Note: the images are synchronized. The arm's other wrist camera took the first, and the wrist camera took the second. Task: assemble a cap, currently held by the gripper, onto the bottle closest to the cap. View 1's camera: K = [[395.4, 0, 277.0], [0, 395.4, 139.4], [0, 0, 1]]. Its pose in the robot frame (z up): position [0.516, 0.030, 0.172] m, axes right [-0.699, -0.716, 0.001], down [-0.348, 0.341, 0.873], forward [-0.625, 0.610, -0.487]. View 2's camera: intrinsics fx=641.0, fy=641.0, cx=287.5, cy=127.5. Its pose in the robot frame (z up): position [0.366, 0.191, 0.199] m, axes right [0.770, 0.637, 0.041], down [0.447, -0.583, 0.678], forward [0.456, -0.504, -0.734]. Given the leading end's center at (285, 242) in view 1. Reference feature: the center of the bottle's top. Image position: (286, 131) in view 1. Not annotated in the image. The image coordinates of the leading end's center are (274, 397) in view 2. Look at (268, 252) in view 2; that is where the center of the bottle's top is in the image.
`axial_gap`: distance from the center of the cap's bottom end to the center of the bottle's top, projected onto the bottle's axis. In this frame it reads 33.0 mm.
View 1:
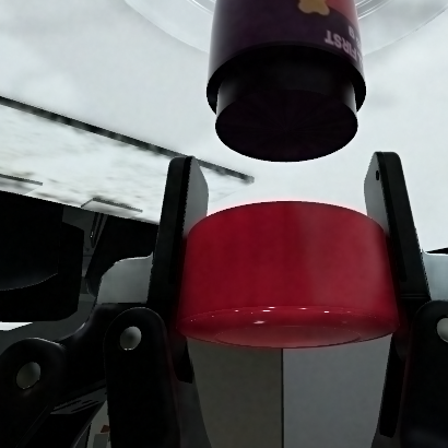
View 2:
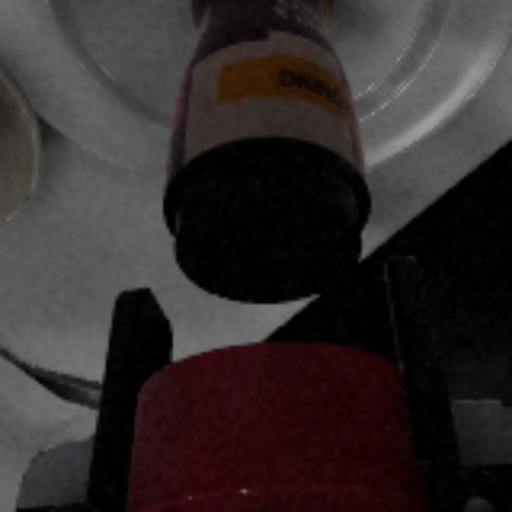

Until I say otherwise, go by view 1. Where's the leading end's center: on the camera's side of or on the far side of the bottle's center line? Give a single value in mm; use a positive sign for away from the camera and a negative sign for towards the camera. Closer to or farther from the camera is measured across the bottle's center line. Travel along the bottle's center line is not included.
0.3
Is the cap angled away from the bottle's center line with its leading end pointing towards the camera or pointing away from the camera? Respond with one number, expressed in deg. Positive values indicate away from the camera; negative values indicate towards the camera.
5.2
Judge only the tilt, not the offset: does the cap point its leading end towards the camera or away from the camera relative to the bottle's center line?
Away
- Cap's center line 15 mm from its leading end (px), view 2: (277, 487)
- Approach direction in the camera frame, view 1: [0.00, -0.87, 0.49]
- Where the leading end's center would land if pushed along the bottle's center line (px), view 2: (270, 251)
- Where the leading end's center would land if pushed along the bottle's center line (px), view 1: (284, 131)
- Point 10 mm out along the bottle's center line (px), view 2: (269, 291)
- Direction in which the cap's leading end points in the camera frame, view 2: [-0.05, -0.74, 0.67]
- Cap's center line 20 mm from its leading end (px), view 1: (287, 327)
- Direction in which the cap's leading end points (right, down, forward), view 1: [0.00, -0.83, 0.56]
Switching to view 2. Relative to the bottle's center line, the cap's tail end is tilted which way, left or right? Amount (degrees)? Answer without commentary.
Right, 0.4°
